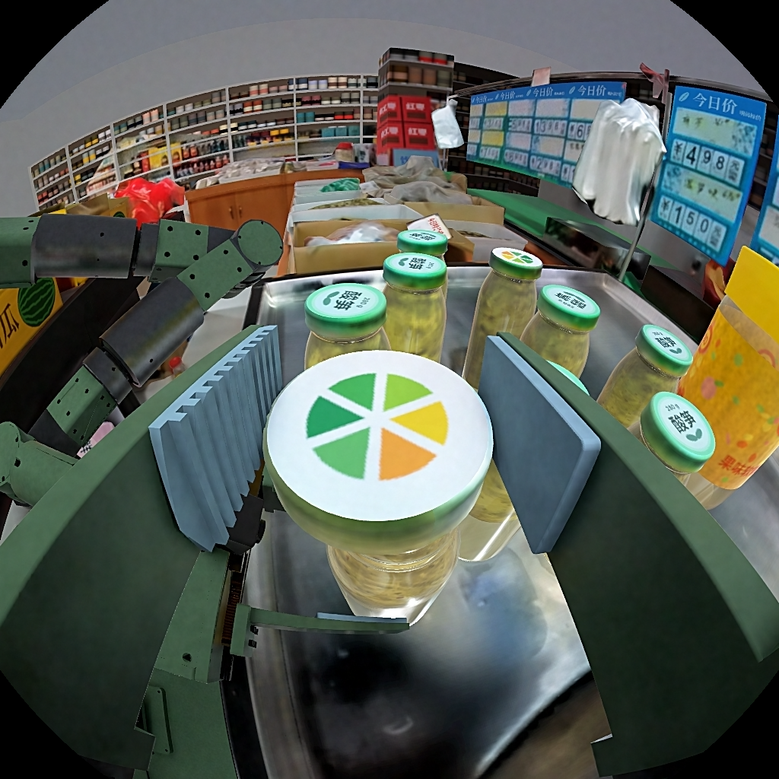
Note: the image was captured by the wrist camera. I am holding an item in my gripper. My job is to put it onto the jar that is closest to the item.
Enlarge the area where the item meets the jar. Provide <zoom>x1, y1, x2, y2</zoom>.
<zoom>200, 260, 600, 660</zoom>
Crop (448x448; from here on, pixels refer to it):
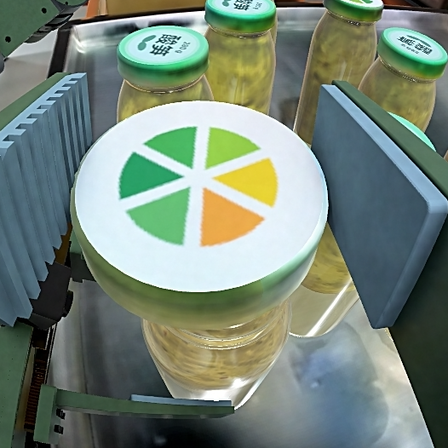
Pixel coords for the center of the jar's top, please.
[220, 261]
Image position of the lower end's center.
[199, 215]
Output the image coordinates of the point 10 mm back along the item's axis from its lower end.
[198, 186]
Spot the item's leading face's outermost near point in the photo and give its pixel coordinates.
[191, 331]
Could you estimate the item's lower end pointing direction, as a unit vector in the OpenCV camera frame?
[-0.01, 0.73, 0.68]
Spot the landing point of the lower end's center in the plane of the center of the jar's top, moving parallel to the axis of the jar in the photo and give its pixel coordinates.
[199, 284]
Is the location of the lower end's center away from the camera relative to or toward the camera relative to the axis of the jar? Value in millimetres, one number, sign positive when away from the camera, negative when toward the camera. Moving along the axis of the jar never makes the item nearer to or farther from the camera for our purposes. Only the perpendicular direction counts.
-8.1
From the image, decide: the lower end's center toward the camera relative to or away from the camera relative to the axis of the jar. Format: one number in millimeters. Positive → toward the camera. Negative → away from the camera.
8.1
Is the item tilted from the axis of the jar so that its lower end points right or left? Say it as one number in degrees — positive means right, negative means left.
1
